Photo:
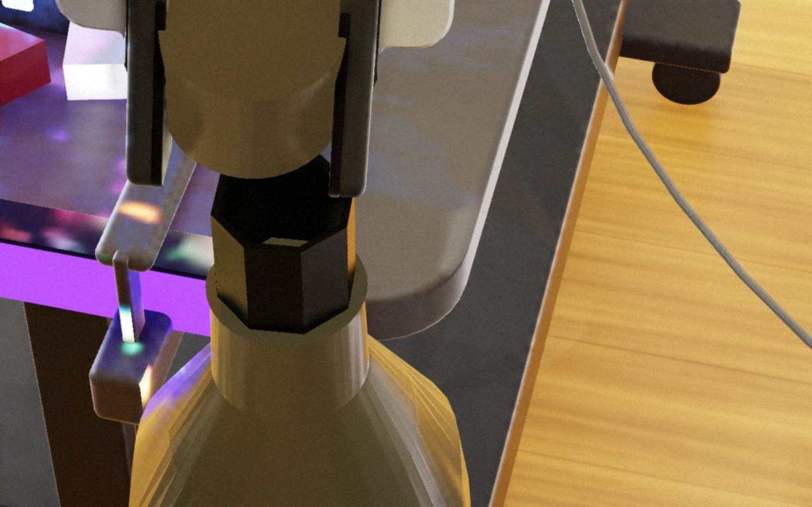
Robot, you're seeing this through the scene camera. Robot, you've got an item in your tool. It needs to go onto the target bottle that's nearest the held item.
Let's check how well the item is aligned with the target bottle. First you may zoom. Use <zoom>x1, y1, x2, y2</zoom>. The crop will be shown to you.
<zoom>110, 0, 480, 370</zoom>
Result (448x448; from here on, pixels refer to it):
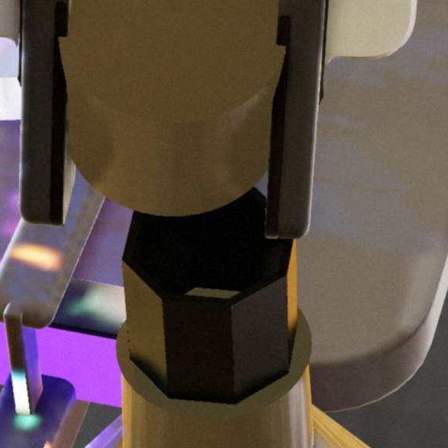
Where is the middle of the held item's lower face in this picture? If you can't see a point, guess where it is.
[172, 124]
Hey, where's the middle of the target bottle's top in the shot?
[210, 242]
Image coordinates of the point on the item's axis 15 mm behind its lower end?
[172, 67]
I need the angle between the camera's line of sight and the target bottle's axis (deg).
44 degrees
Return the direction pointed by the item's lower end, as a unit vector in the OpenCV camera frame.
[-0.06, 0.48, 0.87]
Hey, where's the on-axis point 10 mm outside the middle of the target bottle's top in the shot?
[207, 195]
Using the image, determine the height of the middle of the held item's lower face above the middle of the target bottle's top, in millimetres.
15.7 mm
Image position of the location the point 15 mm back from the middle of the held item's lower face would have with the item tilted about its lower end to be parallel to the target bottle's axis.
[168, 48]
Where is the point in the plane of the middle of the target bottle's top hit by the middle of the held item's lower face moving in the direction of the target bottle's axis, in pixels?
[177, 199]
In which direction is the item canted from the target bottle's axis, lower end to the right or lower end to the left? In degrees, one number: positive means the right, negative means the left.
-2
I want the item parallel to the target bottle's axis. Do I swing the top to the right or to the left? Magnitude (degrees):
left, 2 degrees
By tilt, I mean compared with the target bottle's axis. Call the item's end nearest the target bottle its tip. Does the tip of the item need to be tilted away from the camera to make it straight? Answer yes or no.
no
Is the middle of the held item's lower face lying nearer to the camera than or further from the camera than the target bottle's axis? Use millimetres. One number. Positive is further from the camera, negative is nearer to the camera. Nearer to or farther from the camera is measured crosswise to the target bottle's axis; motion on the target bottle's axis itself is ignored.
9.3
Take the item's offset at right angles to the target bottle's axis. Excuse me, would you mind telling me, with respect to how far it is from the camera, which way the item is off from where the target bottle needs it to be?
Too far from the camera
